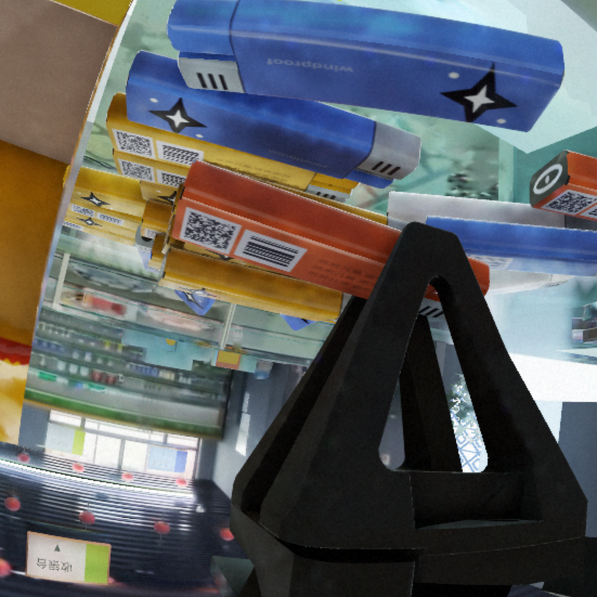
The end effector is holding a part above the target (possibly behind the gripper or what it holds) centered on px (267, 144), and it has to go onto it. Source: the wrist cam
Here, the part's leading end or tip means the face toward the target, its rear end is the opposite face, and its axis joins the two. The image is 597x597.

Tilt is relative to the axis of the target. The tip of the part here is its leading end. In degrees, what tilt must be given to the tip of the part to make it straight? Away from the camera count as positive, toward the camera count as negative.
-14°
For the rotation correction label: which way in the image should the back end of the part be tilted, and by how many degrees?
Right, 2°
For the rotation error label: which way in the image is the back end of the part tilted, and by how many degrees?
Left, 2°
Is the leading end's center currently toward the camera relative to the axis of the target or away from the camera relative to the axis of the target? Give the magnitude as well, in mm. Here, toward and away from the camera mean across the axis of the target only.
0.3 mm away
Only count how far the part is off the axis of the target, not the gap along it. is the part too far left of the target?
no
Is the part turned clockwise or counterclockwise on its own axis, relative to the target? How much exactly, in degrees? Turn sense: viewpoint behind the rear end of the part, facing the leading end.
1 degree counterclockwise
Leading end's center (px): (338,231)
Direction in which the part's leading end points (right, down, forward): [0.14, -0.82, 0.55]
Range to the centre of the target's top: 13.8 cm
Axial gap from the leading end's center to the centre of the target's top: 21.0 mm
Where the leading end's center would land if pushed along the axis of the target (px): (349,160)
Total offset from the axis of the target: 23.2 mm
